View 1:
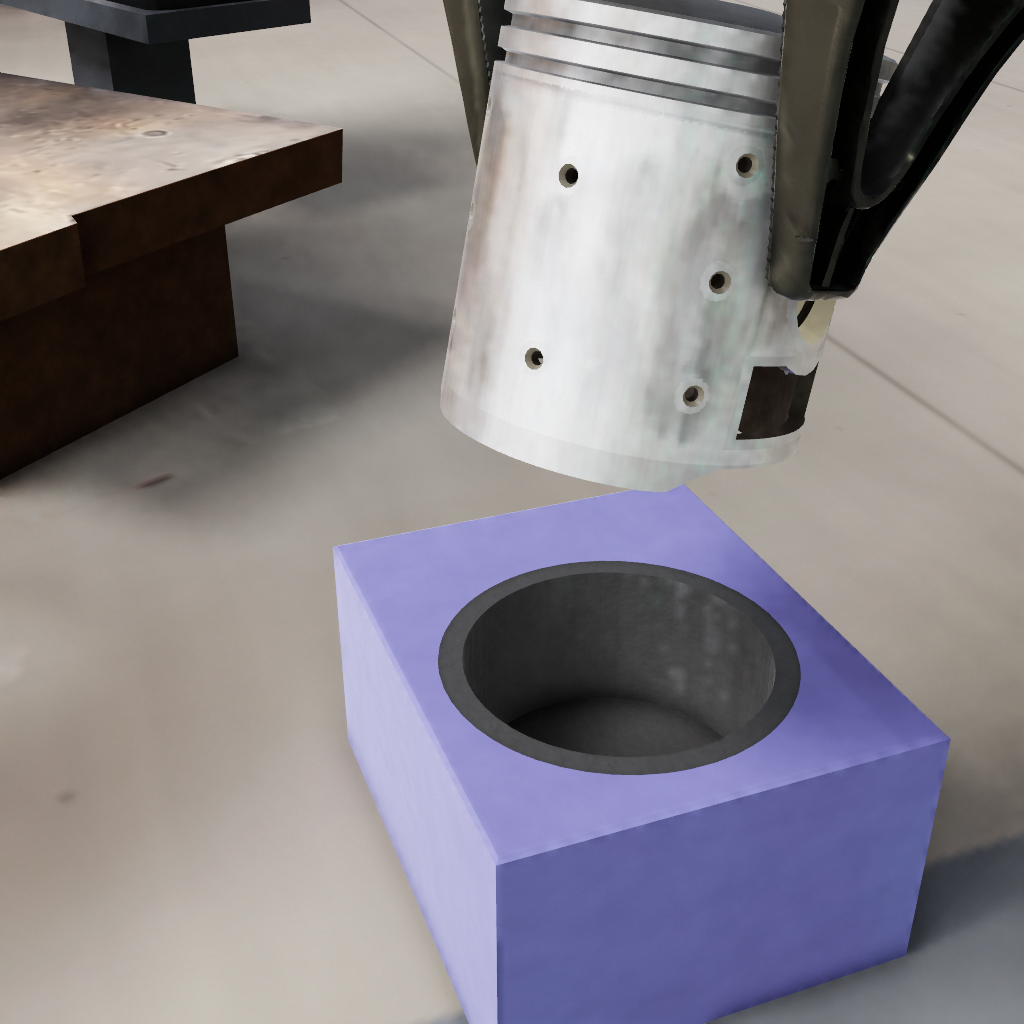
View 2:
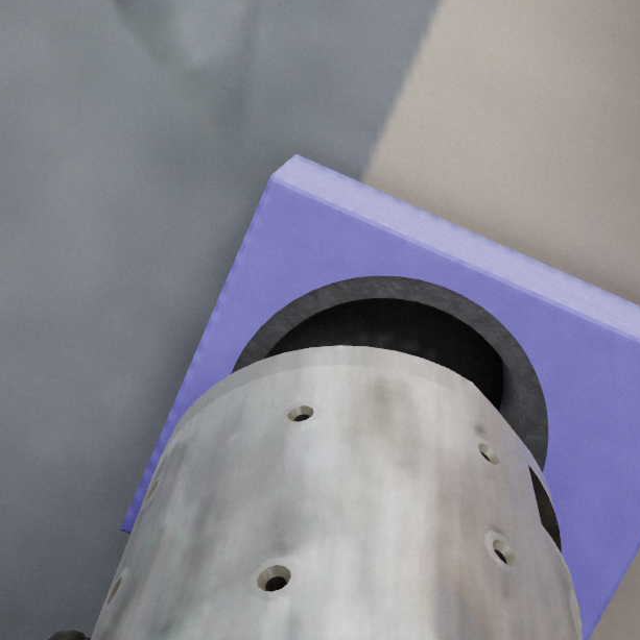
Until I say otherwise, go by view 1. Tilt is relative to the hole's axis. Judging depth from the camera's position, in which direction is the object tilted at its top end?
Away from the camera's position
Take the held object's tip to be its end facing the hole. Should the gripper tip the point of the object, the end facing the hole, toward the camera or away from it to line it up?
Away from it
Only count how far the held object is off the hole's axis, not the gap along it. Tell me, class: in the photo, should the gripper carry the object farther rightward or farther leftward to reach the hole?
It should carry it farther rightward.
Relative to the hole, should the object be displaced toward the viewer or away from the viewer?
Away from the viewer
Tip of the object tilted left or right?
Left
